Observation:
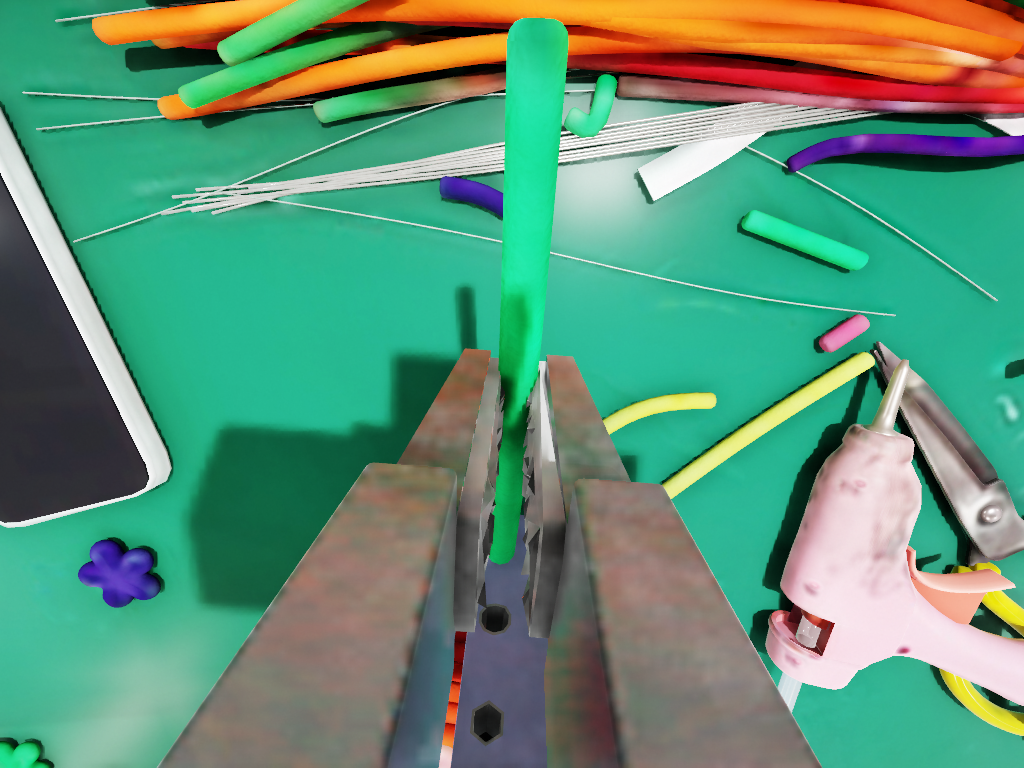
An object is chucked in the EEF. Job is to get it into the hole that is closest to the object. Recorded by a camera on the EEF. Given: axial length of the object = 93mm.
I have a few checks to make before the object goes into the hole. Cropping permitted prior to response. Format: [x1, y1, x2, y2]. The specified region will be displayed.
[340, 430, 610, 700]
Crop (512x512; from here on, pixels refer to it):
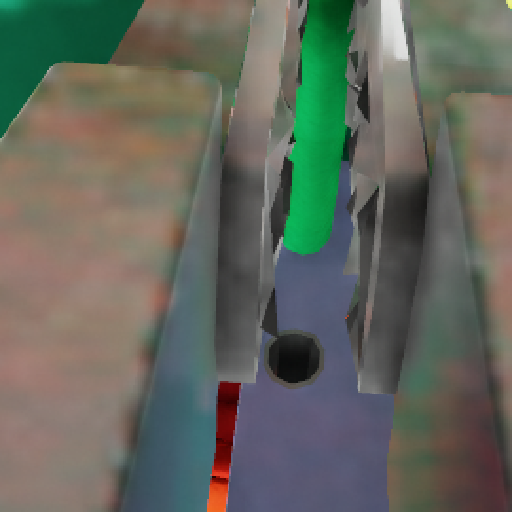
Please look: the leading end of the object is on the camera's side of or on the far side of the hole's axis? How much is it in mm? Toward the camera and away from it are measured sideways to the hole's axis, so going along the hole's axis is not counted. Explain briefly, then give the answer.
Leading end at x=304, y=236, hole at x=294, y=357
Gap along the axis ≈ 34.5 mm
Pushed straight in, it lands at x=291, y=372
Its miss has a component of 15.5 px towards the camera
Scale that way ≈ 7.17 px/mm
Offset = 15.5 / 7.17 = 2.2 mm
=> Camera's side, 2.2 mm
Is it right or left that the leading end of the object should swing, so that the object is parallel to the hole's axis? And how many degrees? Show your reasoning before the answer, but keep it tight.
Leading end at x=304, y=236
30 mm back along its center line: x=316, y=61
If it were straight, that would be at x=320, y=60
The difference has a component of 3.2 px left
At about 10.29 px/mm, that's 3.2 / 10.29 = 0.3 mm
Its rear end leans asin(0.3 / 30) = 1° that way, so its leading end points right
=> Left, 1°
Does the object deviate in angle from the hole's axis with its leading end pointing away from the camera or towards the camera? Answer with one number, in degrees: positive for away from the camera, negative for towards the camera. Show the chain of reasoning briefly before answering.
If it were straight, the object would be seen about 32° from end-on
It's seen about 32° from end-on
Its rear end leans 32 - 32 = 0°
=> 0
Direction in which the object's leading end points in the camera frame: [-0.06, 0.80, 0.59]
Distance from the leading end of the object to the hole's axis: 2.2 mm
